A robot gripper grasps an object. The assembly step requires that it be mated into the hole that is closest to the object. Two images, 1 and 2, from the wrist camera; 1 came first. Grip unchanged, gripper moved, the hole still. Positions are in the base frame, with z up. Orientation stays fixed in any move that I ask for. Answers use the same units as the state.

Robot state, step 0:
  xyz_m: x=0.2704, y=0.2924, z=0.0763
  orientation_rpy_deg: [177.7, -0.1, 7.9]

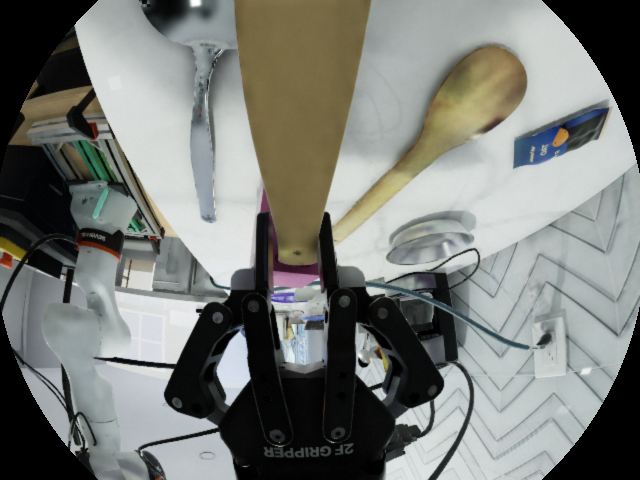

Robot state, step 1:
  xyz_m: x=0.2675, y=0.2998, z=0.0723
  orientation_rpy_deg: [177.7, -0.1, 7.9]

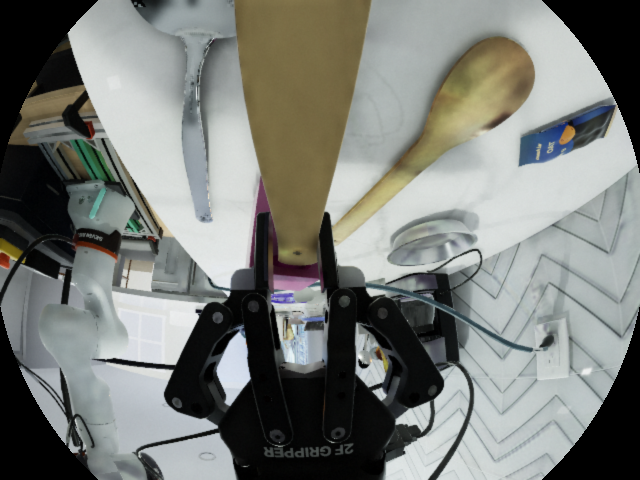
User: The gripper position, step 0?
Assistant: x=0.2704, y=0.2924, z=0.0763
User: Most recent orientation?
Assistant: [177.7, -0.1, 7.9]
